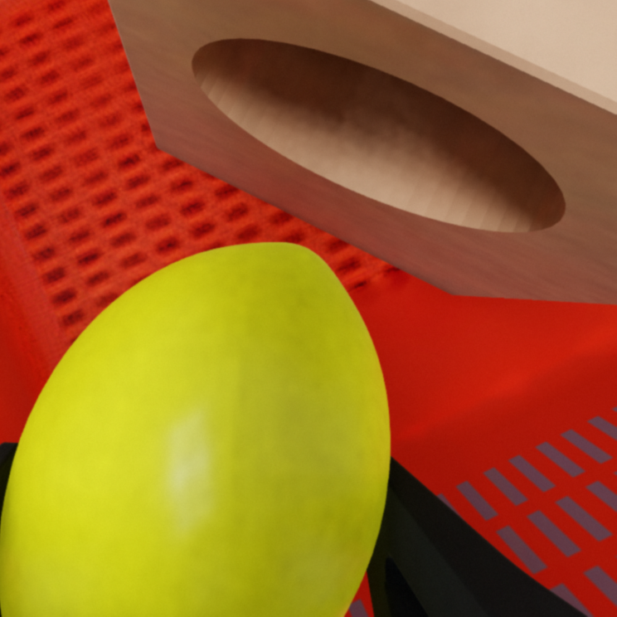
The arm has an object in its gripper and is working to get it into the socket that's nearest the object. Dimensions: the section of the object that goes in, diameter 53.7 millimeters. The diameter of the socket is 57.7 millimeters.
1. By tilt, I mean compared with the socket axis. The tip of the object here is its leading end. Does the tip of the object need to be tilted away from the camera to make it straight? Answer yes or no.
yes
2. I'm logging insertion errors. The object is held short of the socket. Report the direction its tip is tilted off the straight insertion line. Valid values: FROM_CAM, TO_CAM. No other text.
TO_CAM
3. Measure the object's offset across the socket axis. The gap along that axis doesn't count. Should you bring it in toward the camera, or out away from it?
In toward the camera
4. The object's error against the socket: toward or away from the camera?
Away
